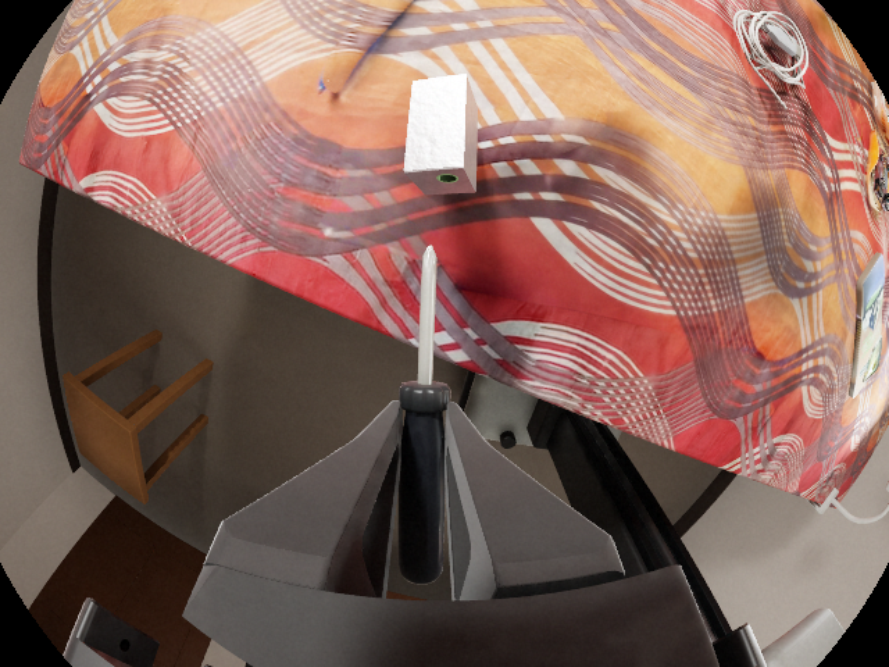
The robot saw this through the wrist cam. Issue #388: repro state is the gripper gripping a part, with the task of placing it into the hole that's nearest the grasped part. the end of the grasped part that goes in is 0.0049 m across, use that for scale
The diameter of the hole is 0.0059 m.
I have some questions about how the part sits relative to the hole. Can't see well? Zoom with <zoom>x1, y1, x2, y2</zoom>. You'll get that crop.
<zoom>330, 110, 550, 330</zoom>
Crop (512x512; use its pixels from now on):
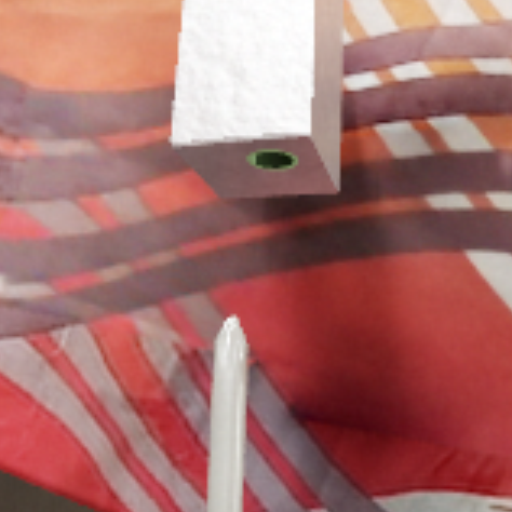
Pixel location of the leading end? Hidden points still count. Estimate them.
x=232, y=317
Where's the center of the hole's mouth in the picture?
x=272, y=160
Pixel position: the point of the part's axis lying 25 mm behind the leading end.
x=224, y=496
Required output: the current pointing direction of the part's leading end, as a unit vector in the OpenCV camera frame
[0.04, -1.00, -0.04]
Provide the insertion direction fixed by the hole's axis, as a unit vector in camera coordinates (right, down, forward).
[0.04, -1.00, -0.03]
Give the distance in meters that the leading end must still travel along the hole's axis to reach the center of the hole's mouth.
0.023 m
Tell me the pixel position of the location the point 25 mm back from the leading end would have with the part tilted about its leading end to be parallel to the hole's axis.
x=224, y=496
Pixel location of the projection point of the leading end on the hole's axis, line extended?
x=265, y=312
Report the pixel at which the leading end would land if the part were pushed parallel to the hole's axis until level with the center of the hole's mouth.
x=240, y=168
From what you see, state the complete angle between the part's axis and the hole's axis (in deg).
0°
